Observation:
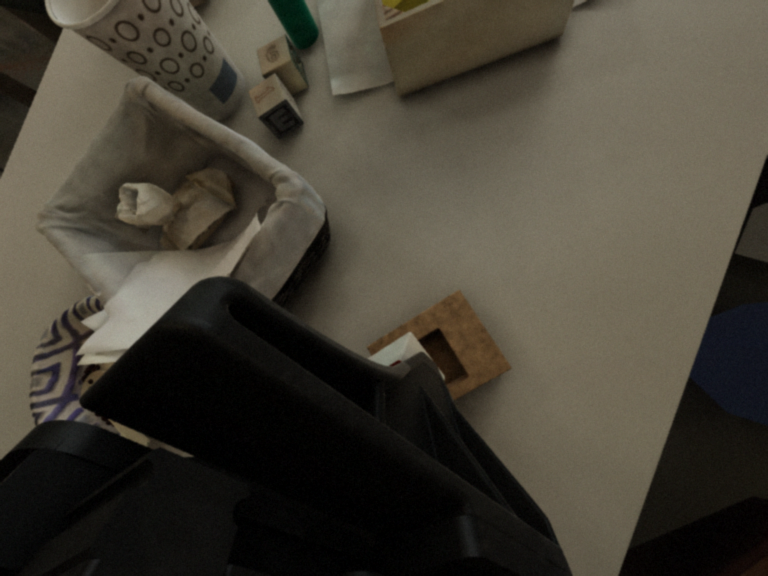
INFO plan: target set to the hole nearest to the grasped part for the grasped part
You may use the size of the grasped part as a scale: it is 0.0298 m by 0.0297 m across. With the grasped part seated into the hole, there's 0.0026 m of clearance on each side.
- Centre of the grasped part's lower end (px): (404, 367)
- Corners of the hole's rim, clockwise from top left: (392, 354), (438, 327), (469, 376), (421, 404)
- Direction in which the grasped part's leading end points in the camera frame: [0.23, -0.23, 0.94]
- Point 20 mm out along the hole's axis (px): (426, 370)

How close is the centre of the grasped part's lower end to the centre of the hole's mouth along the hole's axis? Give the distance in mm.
Hard to tell when looking along the axis: about 24 to 45 mm. A look from the side would help.
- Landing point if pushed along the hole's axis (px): (415, 359)

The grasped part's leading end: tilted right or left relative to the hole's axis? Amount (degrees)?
Can't tell exactly from this view: somewhere between 16 degrees left and 14 degrees right. A closer look or another angle would help.

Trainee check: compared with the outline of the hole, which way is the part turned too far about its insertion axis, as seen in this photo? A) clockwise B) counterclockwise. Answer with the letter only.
B

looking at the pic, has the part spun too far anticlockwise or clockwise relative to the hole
anticlockwise

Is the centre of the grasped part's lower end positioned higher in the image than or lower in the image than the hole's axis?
Higher

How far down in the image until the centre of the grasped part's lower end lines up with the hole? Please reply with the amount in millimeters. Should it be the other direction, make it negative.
3.3

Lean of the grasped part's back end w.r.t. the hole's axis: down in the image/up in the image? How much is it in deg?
Can't tell exactly from this view: probably between 5 degrees up and 25 degrees down. I'd look again from closer, or from another side.

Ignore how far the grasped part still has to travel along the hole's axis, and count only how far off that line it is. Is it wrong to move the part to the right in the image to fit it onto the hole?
No

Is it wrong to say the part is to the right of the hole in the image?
Yes
